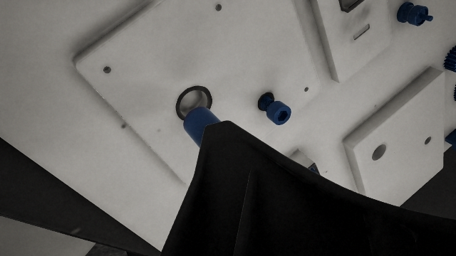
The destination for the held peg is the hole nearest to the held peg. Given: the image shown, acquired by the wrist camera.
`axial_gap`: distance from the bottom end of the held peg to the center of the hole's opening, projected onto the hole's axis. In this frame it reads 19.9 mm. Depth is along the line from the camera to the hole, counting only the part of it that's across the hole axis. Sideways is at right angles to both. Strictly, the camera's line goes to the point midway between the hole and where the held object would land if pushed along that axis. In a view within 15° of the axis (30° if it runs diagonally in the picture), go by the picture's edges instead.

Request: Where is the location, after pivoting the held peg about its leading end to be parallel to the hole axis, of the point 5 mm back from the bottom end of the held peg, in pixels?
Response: (201, 125)
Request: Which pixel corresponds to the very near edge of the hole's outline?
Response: (185, 94)
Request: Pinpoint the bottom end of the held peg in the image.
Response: (197, 120)
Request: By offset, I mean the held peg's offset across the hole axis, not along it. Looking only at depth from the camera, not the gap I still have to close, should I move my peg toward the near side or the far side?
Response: Toward the far side.
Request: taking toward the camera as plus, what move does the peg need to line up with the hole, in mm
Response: -6 mm
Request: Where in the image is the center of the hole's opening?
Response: (194, 104)
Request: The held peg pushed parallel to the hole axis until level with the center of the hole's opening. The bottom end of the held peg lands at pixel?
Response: (182, 103)
